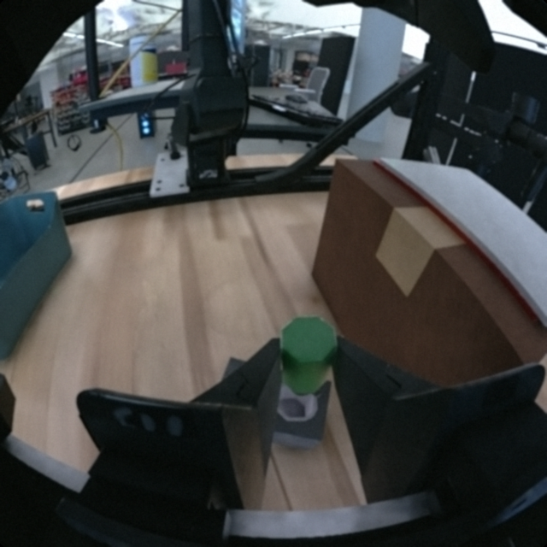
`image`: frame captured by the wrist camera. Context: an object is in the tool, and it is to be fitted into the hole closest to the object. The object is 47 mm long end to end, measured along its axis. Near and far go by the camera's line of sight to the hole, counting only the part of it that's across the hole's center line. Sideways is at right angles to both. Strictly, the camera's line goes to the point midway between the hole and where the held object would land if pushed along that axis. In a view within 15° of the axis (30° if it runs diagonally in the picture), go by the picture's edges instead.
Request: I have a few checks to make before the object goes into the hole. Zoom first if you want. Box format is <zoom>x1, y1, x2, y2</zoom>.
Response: <zoom>230, 320, 350, 440</zoom>
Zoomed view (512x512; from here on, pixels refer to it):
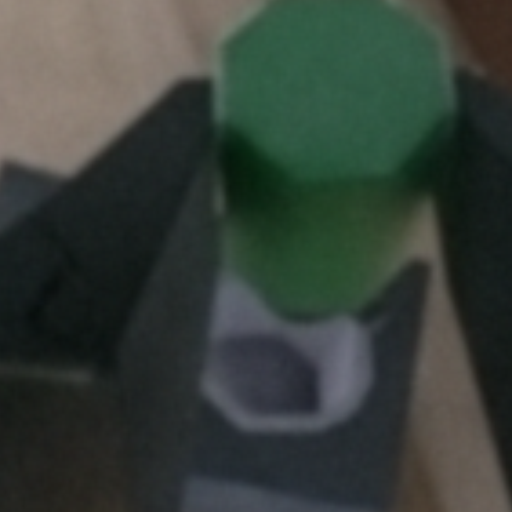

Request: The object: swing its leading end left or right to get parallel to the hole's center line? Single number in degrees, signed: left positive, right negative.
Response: 6

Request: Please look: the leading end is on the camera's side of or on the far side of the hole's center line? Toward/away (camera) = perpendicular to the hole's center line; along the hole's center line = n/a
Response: Far side

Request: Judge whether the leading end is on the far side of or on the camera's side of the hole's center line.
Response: Far side
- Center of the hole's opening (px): (280, 344)
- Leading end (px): (308, 276)
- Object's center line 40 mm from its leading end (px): (330, 114)
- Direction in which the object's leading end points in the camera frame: [0.04, 0.71, 0.70]
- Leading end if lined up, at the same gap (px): (306, 287)
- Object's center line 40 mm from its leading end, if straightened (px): (377, 115)
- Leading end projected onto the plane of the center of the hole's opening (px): (282, 333)
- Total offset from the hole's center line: 1.5 mm
